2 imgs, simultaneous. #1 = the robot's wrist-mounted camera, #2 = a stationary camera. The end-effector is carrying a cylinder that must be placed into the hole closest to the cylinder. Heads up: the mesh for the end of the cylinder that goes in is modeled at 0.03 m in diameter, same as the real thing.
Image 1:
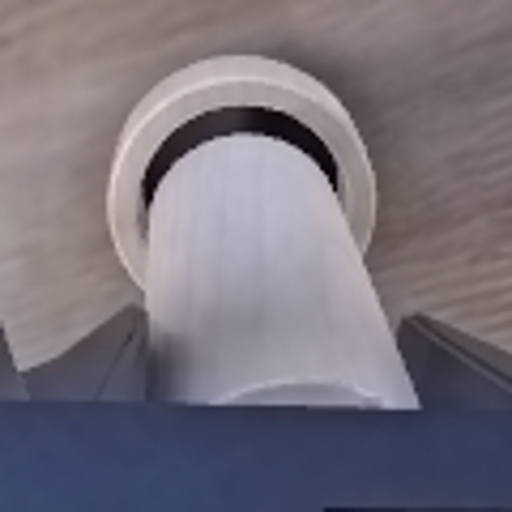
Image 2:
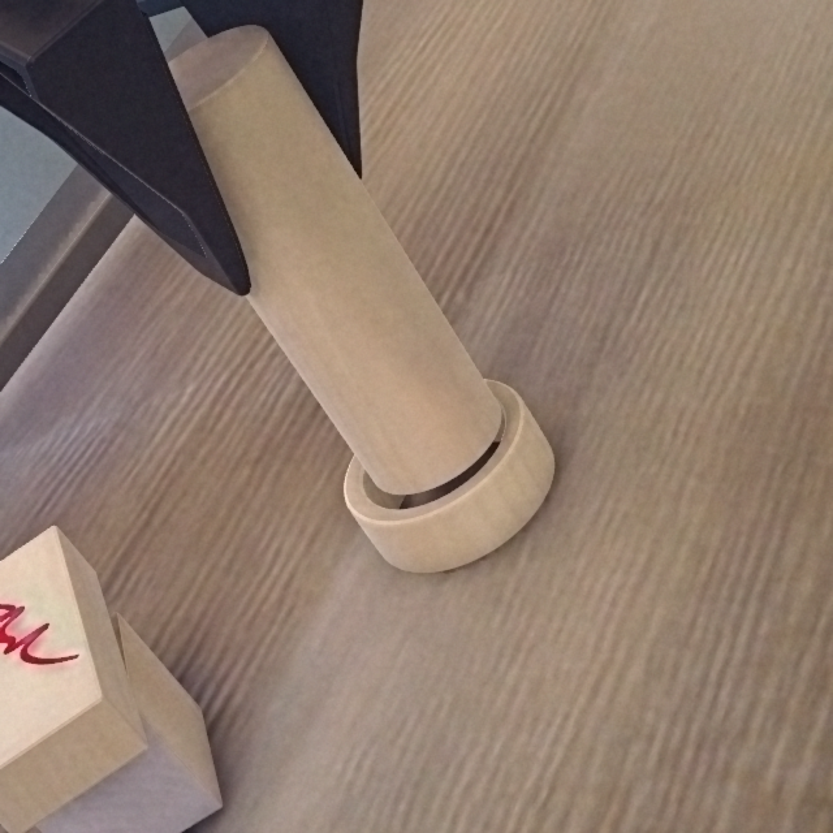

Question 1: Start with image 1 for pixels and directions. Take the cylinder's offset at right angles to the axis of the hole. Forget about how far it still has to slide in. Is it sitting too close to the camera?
No
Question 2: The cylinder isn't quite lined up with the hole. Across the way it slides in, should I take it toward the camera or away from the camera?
toward
